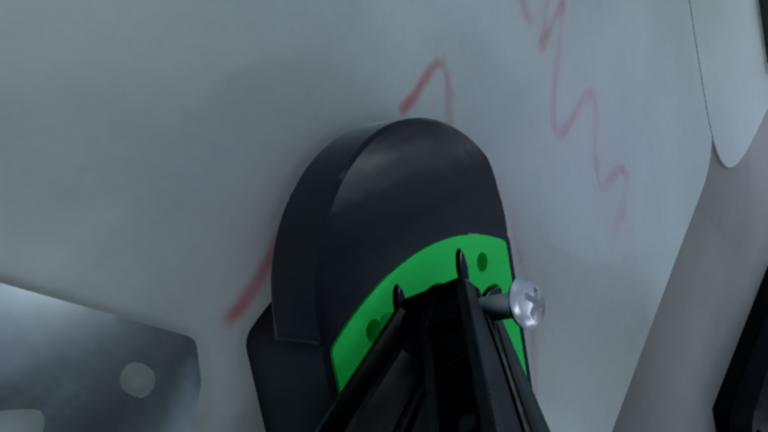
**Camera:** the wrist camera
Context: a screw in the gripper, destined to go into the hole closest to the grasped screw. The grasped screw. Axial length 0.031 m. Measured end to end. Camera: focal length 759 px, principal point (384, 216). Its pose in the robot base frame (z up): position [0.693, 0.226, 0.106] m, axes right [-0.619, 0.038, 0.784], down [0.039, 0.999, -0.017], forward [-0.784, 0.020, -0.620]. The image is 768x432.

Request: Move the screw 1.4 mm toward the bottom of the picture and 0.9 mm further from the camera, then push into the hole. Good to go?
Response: No. Tilt the screw's tail end 9 deg toward the bottom of the picture and 9 deg further from the camera, pivoting on its leading end. Then make that move, and guide it straight in.
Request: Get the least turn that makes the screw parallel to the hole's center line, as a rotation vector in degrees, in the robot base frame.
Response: [-11, -7, 0]
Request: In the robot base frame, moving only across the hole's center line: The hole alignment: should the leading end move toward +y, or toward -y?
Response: +y
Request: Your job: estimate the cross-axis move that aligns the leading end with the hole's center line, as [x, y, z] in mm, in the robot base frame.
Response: [-0.6, 1.6, 0.0]
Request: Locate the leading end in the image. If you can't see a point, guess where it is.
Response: (387, 324)
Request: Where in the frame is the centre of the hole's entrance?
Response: (374, 331)
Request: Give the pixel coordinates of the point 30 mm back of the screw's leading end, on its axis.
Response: (529, 302)
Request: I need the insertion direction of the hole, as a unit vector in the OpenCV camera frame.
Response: [-0.78, 0.02, 0.62]
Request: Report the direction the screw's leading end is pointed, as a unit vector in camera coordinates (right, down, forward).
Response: [-0.68, 0.21, 0.70]
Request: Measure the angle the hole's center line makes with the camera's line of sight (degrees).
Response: 51 deg
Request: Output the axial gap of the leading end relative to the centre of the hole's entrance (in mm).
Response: 3.6 mm
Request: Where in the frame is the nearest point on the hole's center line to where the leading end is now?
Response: (390, 332)
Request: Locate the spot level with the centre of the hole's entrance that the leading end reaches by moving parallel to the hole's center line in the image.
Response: (371, 322)
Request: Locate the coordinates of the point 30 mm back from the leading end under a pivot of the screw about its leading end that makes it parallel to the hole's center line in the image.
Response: (546, 338)
